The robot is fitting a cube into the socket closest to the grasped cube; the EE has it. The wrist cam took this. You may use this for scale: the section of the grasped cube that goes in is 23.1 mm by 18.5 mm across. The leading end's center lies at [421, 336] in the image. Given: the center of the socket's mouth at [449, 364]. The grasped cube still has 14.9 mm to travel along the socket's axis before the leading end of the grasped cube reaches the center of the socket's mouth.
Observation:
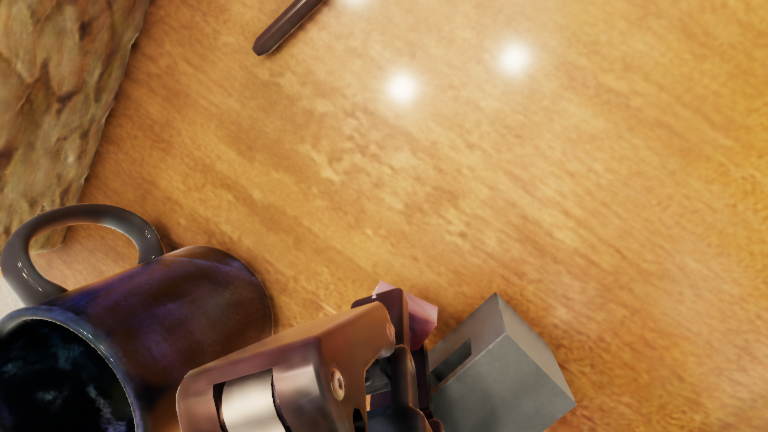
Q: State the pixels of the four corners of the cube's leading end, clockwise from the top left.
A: [437, 307], [436, 324], [404, 368], [408, 347]

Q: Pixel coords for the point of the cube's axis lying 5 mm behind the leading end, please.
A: [411, 330]

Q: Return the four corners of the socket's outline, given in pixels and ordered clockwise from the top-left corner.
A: [430, 372], [470, 336], [471, 355], [426, 394]

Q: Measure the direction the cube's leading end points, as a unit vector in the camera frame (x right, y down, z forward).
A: [0.84, 0.54, -0.02]

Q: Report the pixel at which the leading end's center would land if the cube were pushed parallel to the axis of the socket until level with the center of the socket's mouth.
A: [447, 363]

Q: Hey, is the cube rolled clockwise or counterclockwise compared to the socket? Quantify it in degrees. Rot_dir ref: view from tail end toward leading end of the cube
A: Clockwise, 2°

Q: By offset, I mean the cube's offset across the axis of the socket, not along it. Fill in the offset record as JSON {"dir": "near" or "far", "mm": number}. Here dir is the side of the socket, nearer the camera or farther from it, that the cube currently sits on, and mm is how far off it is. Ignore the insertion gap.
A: {"dir": "far", "mm": 3.4}

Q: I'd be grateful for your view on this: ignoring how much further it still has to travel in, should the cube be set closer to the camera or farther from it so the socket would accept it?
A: closer

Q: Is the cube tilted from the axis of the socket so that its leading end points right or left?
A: Right

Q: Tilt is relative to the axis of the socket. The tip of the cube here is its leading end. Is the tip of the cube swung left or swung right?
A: It's swung right.

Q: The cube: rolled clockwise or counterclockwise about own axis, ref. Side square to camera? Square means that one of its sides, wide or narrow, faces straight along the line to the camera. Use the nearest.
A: Clockwise

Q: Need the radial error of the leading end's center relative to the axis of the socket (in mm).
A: 3.4 mm
